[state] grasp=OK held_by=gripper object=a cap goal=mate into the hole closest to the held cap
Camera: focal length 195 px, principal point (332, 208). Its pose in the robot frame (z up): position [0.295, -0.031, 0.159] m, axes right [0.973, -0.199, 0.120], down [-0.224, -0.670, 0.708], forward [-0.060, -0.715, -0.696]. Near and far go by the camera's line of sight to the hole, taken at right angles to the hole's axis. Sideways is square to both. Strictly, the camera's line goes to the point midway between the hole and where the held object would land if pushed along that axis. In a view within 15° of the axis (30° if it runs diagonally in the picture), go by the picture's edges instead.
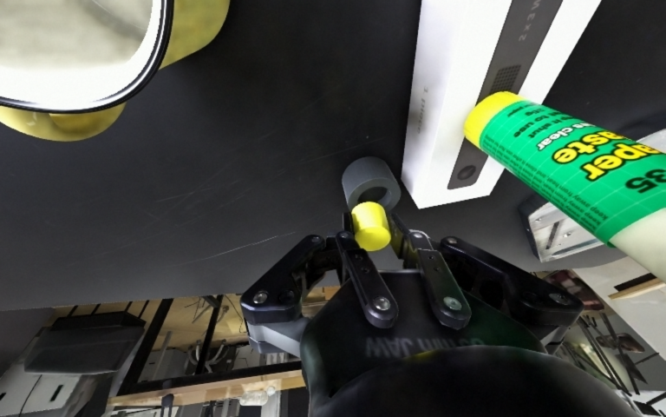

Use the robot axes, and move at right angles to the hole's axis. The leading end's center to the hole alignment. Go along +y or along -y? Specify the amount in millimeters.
6.1 mm +y
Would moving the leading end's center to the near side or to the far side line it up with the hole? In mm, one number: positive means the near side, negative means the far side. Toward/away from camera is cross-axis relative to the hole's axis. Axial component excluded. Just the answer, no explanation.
4.4
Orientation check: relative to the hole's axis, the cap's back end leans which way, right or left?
Left
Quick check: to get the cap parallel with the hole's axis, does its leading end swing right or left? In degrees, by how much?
5.3° left
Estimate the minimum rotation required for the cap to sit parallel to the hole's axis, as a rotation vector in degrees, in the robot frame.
[7, 7, 0]
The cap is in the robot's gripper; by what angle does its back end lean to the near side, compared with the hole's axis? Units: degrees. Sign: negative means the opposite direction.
7.9
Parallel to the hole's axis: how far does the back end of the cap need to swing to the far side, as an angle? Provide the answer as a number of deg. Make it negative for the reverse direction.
7.9
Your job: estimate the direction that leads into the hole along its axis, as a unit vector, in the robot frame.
[0.00, 0.00, -1.00]
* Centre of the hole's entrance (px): (374, 200)
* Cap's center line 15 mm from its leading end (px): (369, 227)
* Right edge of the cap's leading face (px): (384, 210)
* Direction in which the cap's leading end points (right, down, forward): [0.02, -0.64, 0.77]
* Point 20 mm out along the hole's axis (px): (380, 216)
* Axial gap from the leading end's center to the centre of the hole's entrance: 10.6 mm
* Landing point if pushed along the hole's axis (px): (364, 206)
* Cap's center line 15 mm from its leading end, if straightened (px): (372, 228)
